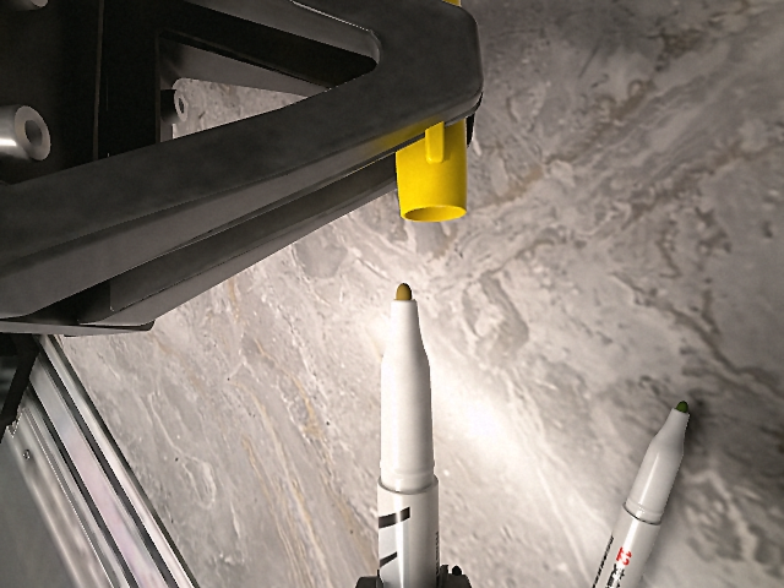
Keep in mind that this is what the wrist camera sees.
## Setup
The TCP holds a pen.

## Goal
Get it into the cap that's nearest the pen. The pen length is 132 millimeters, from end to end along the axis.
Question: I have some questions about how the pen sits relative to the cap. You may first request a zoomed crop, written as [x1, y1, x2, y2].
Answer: [220, 140, 560, 480]
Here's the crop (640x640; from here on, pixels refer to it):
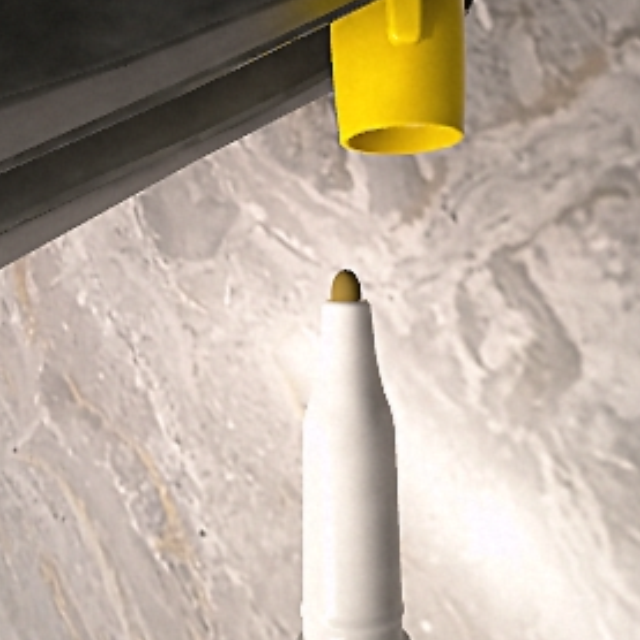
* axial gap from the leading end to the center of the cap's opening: 12 mm
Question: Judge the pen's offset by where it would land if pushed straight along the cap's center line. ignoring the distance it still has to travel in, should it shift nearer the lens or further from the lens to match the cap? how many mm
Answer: further from the lens, 3 mm
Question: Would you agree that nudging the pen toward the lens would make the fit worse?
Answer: Yes
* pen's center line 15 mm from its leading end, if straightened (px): (352, 449)
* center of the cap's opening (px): (402, 140)
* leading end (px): (345, 268)
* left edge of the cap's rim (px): (347, 143)
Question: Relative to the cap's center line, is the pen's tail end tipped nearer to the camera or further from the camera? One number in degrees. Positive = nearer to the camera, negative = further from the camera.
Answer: -11
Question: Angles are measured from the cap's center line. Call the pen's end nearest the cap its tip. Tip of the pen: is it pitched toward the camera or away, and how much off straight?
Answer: Toward, 11°
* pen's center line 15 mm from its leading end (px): (349, 443)
